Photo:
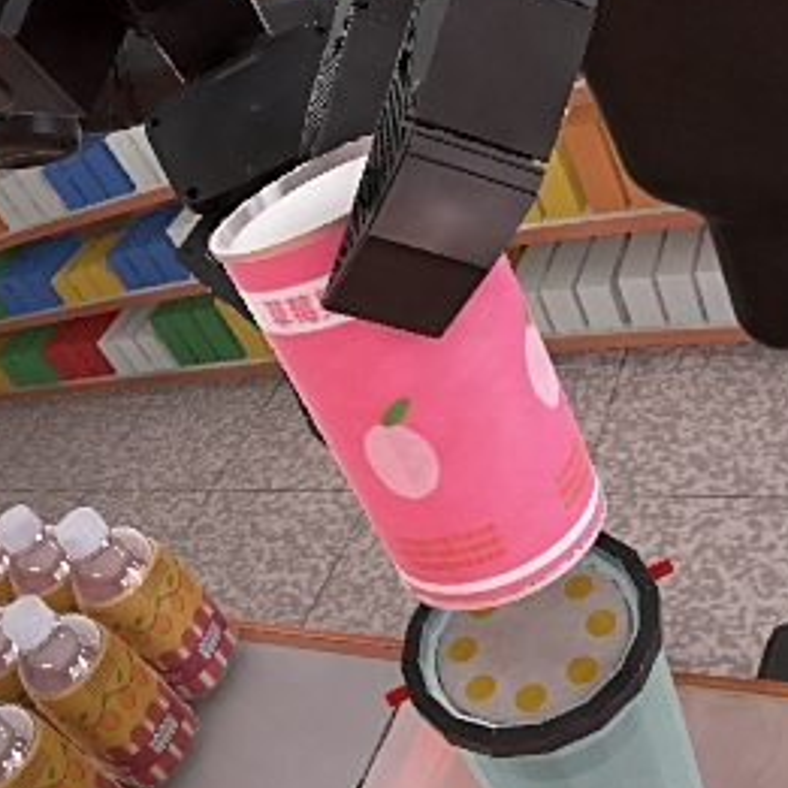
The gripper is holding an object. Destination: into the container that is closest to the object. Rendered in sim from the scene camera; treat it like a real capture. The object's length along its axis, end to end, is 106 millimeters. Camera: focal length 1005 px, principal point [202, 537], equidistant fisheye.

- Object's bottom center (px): [500, 529]
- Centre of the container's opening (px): [526, 626]
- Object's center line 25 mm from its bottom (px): [466, 458]
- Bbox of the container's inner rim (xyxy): [421, 538, 636, 724]
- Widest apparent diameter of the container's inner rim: 227 px
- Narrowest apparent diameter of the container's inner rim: 170 px
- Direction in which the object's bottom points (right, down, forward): [0.50, 0.74, 0.46]
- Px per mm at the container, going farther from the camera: 2.6
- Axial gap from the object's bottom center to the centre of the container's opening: 28.9 mm
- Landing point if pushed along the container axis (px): [530, 595]
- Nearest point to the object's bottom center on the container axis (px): [494, 561]
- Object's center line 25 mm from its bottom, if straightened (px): [468, 465]
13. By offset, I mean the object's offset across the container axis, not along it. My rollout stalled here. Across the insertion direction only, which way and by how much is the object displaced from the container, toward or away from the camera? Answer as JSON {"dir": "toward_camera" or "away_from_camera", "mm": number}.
{"dir": "away_from_camera", "mm": 10.2}
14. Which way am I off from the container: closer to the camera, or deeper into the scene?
Deeper into the scene.
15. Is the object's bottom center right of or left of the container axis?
Right
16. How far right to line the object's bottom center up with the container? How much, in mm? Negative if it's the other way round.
-5.1
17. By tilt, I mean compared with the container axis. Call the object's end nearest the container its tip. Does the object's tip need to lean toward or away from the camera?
It needs to lean away from the camera.
